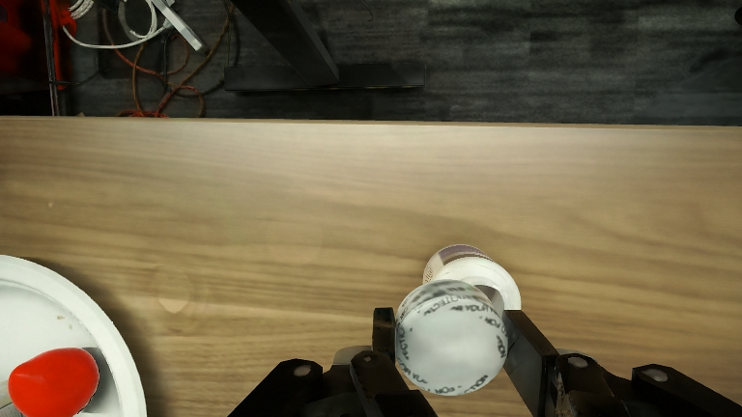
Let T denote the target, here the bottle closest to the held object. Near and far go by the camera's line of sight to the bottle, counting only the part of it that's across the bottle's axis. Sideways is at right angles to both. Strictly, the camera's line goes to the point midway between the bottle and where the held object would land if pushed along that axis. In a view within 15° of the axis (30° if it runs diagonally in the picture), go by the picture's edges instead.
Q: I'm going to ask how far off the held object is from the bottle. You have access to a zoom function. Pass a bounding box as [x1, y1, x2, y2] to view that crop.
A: [360, 150, 600, 390]
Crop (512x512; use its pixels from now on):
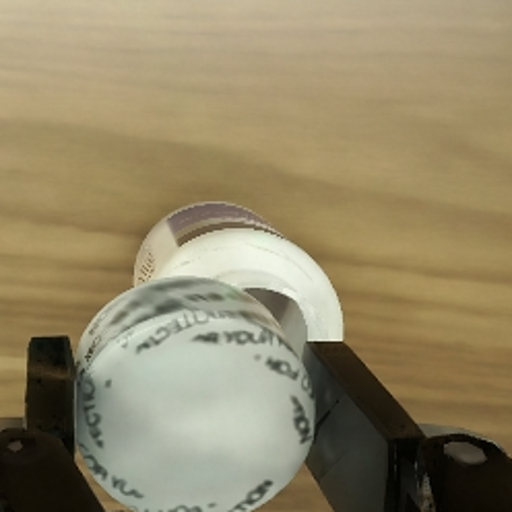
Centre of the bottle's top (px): (255,354)
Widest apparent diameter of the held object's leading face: 216 px
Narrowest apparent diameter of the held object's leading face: 191 px
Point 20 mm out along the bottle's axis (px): (272,383)
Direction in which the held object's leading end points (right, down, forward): [0.01, -0.25, 0.97]
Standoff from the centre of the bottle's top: 28 mm
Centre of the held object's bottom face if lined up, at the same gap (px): (280,397)
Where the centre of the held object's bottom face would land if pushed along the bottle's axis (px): (170,332)
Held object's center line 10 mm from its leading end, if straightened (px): (185,389)

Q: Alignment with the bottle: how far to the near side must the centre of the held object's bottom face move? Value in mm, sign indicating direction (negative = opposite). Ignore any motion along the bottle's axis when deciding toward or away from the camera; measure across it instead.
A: -11

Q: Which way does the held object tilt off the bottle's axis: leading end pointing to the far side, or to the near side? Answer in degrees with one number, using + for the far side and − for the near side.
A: -13

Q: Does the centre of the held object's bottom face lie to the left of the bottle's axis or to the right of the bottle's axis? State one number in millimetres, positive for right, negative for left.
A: -15

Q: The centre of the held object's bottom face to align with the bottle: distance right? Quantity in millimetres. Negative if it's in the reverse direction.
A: 15
